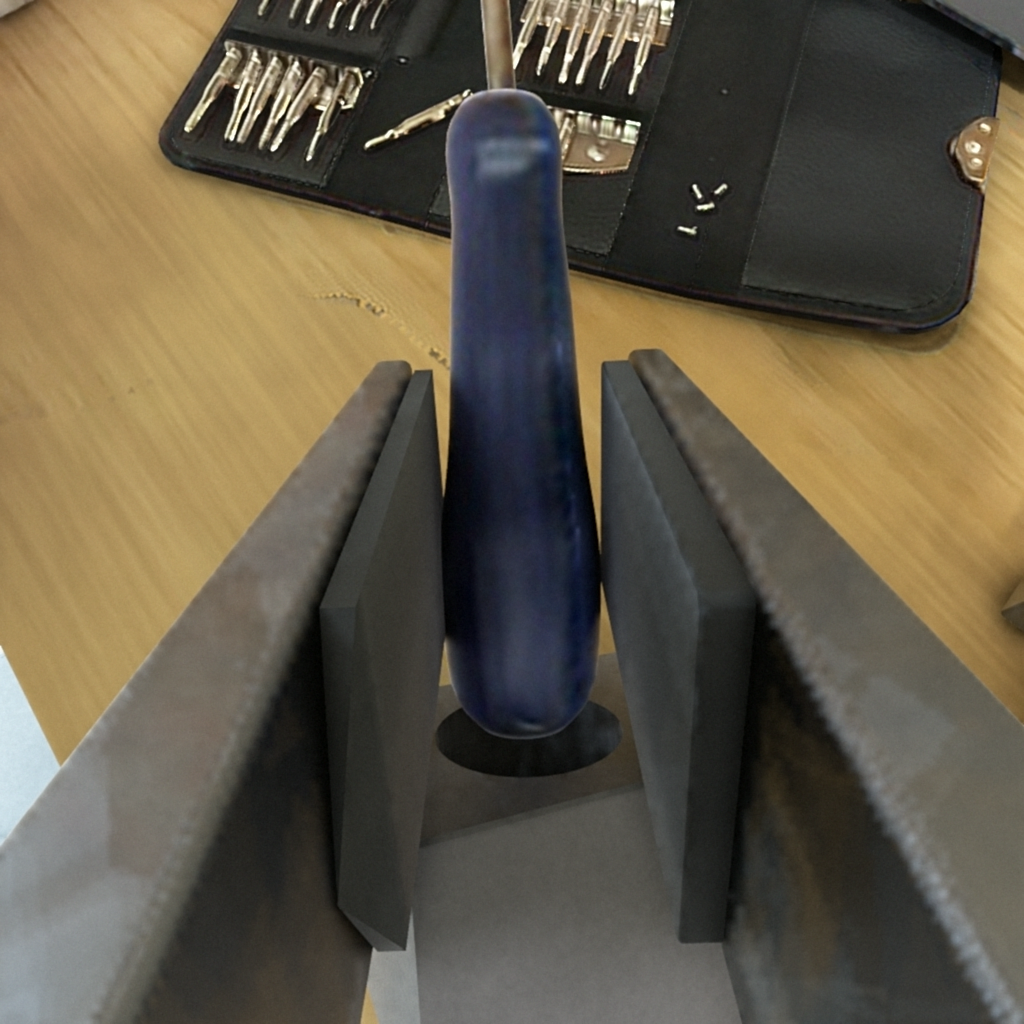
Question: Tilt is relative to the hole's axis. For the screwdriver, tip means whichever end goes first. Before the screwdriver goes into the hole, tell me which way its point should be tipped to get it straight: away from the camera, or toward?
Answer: Away

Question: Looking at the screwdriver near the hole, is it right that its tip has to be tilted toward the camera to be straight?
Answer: No

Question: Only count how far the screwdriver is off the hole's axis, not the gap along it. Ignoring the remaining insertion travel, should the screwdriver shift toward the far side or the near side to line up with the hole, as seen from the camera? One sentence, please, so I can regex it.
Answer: It should shift toward the far side.

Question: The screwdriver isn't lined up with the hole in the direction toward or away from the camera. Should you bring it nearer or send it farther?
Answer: Farther
